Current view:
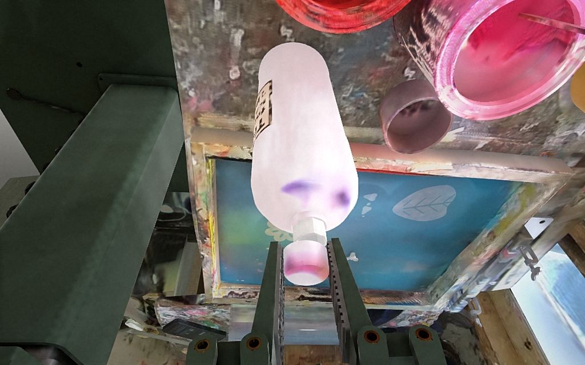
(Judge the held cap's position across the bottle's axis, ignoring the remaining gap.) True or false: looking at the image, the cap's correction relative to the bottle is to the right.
True

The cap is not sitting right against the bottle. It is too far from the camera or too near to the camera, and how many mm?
Too near to the camera, by 5 mm.
